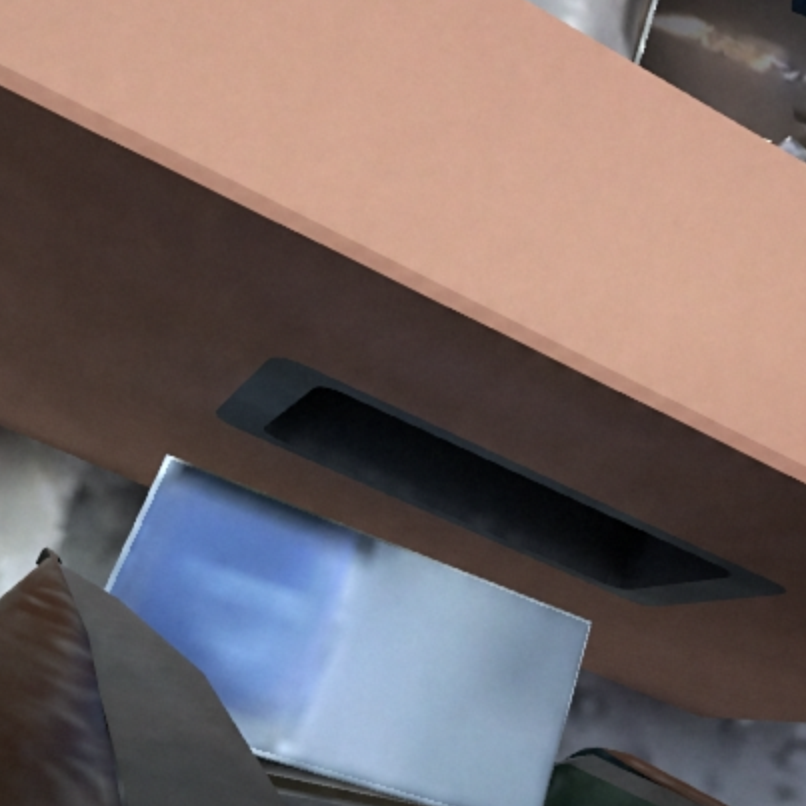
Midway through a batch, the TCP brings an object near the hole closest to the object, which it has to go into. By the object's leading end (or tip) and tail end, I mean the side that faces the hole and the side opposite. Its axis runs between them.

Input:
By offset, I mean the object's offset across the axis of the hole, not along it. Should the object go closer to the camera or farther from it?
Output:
Farther

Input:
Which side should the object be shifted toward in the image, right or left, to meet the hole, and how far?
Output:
Right, 6.9 mm
